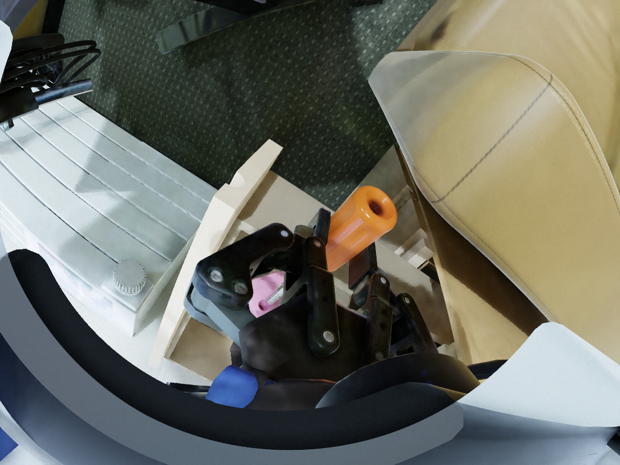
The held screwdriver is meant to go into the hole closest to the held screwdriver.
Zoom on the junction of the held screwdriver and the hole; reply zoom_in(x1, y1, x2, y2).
zoom_in(220, 250, 320, 350)
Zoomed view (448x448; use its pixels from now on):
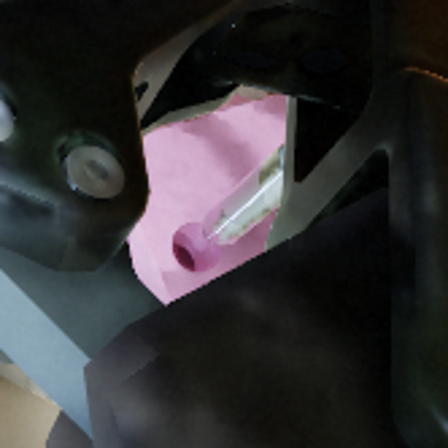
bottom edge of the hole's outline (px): (195, 272)
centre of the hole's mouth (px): (196, 247)

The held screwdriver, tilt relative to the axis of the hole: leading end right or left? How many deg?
right, 1°
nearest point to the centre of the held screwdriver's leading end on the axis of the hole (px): (197, 246)

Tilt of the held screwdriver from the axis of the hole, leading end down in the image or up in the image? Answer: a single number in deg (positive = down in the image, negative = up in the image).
+1
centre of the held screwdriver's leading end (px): (205, 239)
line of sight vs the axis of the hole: 25°
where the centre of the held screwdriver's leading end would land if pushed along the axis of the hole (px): (205, 240)

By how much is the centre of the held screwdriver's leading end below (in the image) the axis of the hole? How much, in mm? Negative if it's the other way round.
-2.2
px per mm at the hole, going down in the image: 4.0
